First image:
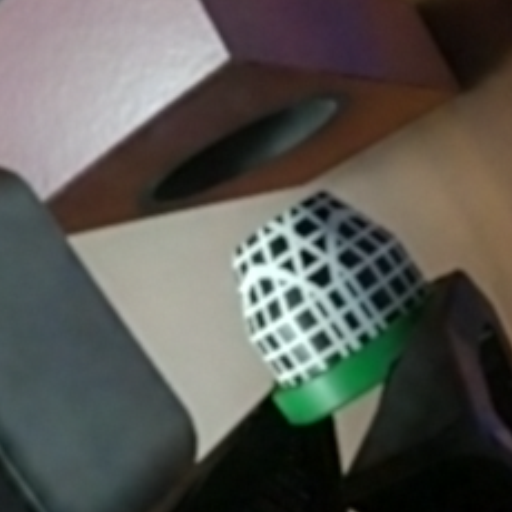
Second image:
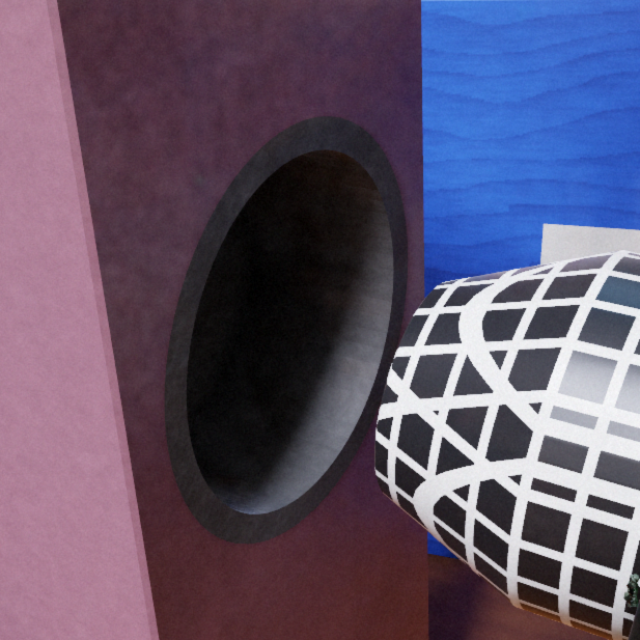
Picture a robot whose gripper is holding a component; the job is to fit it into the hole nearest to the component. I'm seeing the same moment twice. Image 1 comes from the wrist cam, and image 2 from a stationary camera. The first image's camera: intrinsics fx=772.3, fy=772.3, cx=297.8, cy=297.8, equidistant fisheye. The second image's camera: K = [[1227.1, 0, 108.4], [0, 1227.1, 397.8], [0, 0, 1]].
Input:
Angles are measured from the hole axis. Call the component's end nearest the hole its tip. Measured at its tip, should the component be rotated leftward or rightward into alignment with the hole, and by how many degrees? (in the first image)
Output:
Rightward, 8°

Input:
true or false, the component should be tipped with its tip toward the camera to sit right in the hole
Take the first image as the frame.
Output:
false

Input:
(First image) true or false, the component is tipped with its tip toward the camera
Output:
true

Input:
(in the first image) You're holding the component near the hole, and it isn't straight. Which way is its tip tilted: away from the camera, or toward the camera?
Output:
toward

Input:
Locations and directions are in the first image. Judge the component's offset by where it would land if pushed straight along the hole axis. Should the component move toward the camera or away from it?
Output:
toward
